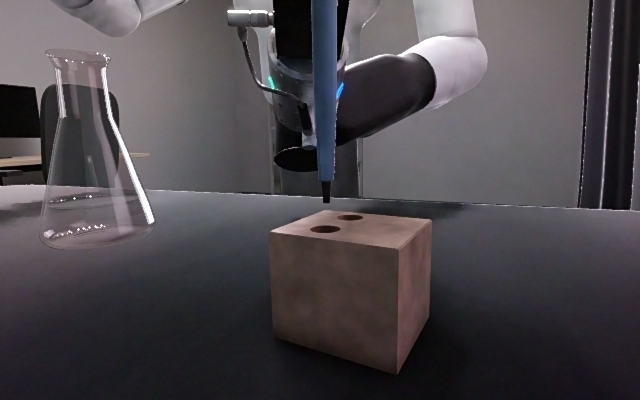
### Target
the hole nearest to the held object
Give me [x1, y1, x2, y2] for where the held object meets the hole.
[250, 140, 380, 270]
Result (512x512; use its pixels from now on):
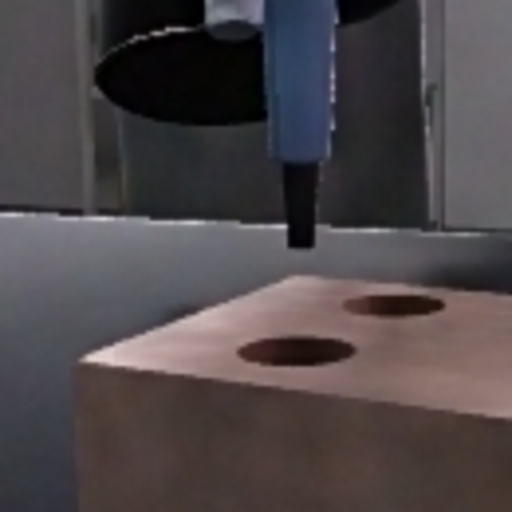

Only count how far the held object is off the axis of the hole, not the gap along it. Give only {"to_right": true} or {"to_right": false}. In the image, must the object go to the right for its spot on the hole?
{"to_right": false}

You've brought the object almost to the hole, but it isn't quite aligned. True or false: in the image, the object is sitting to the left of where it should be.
False

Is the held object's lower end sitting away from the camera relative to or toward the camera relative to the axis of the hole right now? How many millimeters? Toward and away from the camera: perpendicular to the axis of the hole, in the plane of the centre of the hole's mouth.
Toward, 4.4 mm

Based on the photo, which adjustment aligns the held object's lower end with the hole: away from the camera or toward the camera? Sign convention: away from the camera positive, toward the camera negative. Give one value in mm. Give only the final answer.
4.4

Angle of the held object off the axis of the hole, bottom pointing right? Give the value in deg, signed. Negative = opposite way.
0

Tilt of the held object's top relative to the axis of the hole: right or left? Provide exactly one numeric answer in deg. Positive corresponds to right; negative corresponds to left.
0

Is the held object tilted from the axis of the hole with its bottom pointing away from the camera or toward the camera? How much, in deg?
Toward, 1°

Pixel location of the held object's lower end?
[301, 247]

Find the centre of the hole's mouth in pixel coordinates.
[296, 350]

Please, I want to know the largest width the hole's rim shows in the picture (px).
121 px

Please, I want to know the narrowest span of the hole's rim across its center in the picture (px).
30 px

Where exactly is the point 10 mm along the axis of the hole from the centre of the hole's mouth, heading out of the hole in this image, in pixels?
[294, 254]

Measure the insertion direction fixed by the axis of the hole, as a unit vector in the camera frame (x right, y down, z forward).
[0.02, 0.98, 0.17]

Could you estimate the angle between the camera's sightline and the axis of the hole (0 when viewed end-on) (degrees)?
75°

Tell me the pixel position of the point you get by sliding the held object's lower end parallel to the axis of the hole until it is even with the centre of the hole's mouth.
[303, 361]
